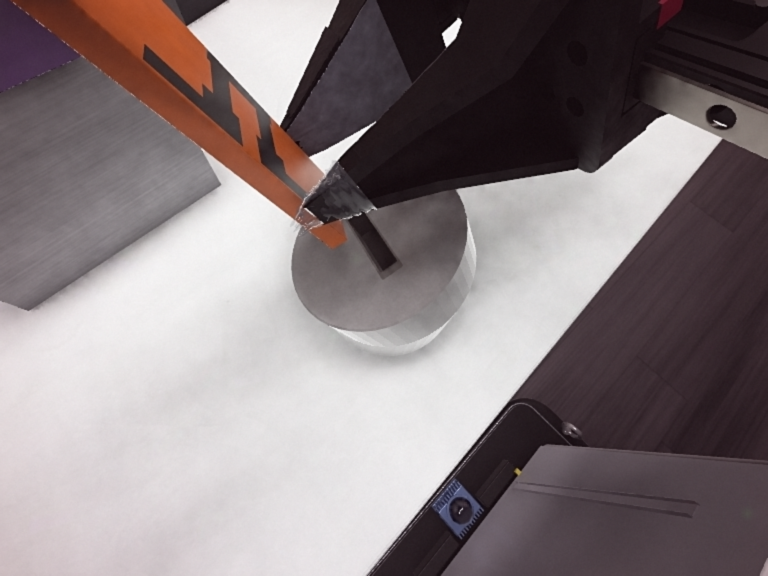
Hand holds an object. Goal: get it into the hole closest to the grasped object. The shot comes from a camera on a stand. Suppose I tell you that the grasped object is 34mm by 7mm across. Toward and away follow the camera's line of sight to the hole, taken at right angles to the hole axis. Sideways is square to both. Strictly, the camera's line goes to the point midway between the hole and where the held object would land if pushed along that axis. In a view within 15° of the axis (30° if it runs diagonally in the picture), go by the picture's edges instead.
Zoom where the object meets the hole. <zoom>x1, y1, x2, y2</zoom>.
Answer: <zoom>140, 0, 570, 430</zoom>
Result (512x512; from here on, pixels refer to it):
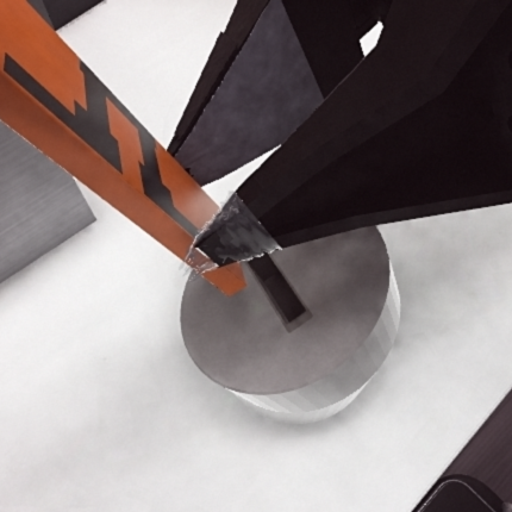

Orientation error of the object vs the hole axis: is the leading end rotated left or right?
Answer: right

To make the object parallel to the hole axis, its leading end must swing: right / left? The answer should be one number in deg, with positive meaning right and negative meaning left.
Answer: -4

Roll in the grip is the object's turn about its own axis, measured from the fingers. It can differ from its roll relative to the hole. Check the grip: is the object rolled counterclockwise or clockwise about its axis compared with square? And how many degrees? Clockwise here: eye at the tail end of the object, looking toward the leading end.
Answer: clockwise, 14°

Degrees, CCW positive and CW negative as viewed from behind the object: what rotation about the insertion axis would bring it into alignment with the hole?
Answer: 11°

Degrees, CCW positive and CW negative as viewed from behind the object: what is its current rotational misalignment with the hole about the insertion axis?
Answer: -11°
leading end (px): [226, 252]
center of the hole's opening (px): [275, 284]
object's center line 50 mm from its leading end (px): [101, 135]
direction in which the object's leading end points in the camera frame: [0.43, 0.34, 0.84]
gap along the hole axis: 27.6 mm
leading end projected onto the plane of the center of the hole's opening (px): [262, 292]
